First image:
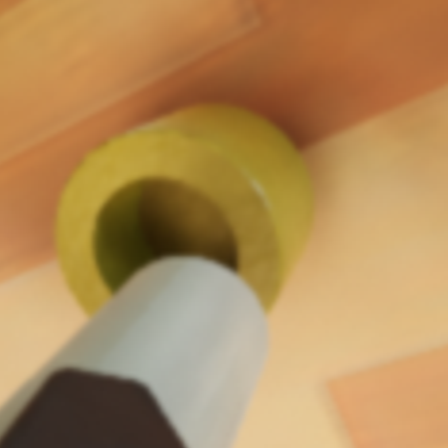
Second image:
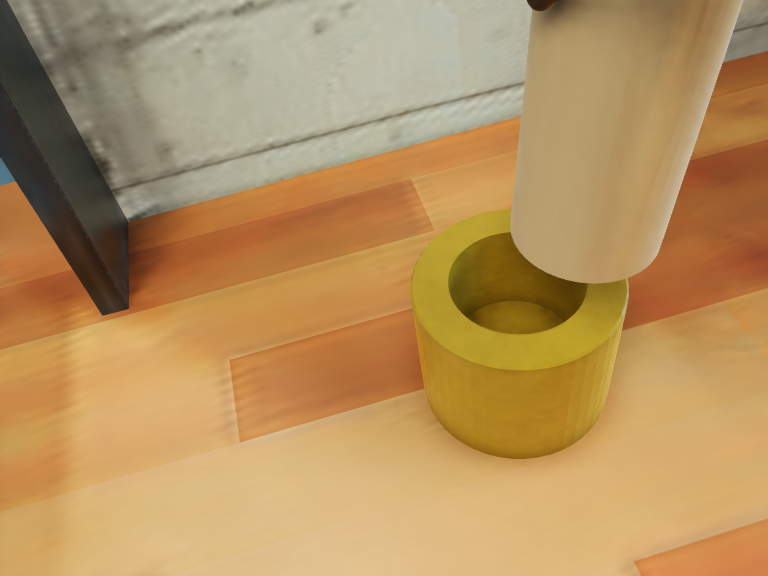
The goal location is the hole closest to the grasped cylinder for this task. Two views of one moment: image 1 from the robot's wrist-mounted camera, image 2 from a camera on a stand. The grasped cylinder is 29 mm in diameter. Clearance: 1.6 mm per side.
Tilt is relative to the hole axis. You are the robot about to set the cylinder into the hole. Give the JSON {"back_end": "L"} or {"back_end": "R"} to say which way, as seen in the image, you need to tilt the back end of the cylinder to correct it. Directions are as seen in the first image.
{"back_end": "L"}
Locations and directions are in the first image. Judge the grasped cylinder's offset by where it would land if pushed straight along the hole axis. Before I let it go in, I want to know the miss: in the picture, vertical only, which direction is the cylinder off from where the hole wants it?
Down
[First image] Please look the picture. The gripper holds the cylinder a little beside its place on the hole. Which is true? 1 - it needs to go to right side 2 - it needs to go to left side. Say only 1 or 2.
2
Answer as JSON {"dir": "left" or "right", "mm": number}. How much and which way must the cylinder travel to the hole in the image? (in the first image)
{"dir": "left", "mm": 13.2}
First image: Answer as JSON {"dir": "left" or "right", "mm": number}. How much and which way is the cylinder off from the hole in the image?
{"dir": "right", "mm": 13.2}
